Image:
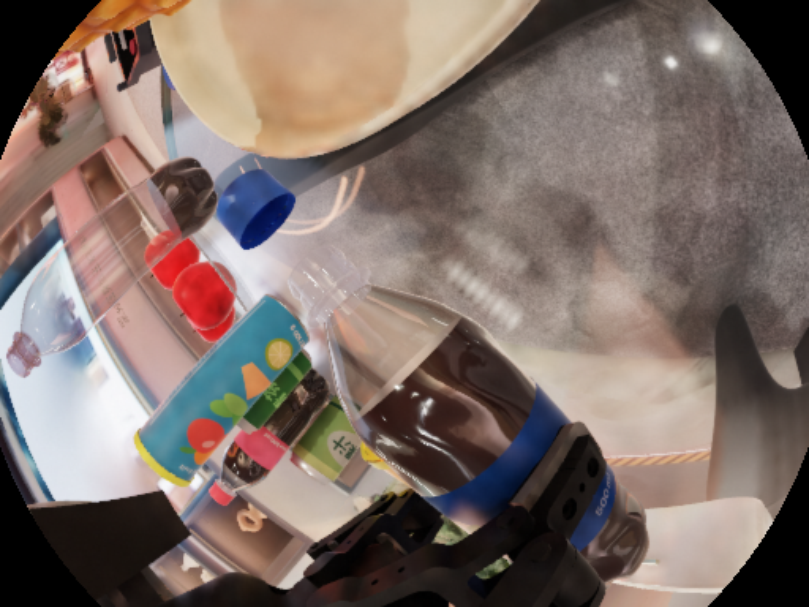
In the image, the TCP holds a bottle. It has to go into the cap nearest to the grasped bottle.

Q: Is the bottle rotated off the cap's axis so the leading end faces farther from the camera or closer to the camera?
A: Farther

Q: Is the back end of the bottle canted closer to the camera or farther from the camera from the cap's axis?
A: Closer

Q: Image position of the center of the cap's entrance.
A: (262, 216)

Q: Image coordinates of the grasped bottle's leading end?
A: (311, 267)

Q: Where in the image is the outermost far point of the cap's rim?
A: (270, 224)

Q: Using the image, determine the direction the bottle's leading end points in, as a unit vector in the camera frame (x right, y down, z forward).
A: [-0.70, -0.71, 0.10]

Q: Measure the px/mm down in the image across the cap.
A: 2.4

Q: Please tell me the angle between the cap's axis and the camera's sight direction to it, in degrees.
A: 66

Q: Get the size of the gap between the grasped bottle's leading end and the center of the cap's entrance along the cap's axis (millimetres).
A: 31.0

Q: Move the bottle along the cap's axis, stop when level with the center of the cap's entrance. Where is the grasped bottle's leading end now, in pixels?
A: (263, 218)
